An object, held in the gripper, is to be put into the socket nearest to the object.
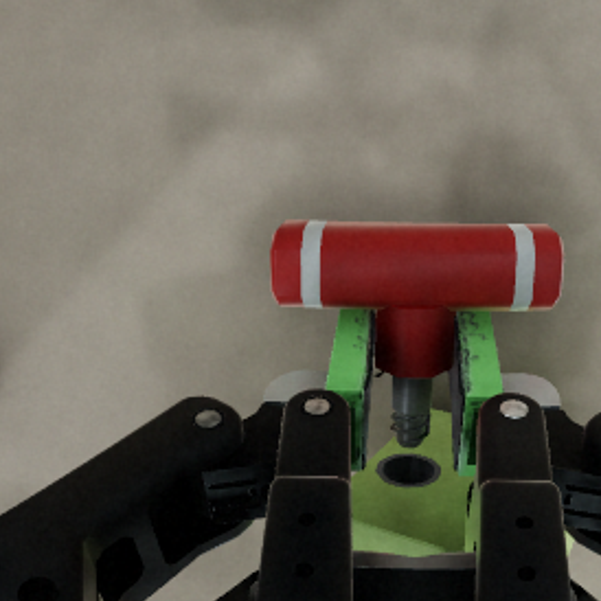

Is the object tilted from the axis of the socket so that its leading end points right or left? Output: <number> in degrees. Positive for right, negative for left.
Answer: 1

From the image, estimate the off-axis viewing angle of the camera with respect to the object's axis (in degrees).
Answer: 58

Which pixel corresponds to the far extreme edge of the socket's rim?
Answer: (409, 456)

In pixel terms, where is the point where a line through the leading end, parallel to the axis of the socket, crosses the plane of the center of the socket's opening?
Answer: (407, 473)

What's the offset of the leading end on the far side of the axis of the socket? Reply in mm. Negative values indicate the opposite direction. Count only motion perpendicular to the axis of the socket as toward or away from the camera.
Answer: -1.8

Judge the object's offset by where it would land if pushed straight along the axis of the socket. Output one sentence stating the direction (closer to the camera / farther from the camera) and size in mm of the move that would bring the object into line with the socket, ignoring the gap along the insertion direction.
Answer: Move it 1.8 mm farther from the camera.

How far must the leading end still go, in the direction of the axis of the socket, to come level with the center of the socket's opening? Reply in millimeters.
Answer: 9.2 mm

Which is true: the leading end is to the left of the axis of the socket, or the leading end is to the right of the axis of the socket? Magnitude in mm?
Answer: 0.1 mm left

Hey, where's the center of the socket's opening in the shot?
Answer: (408, 469)

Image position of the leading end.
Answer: (409, 444)

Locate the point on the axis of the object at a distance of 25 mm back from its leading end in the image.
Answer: (413, 354)

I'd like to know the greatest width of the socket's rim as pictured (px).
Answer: 52

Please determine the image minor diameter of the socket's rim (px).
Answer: 28

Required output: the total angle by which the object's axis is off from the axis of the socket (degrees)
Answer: 1
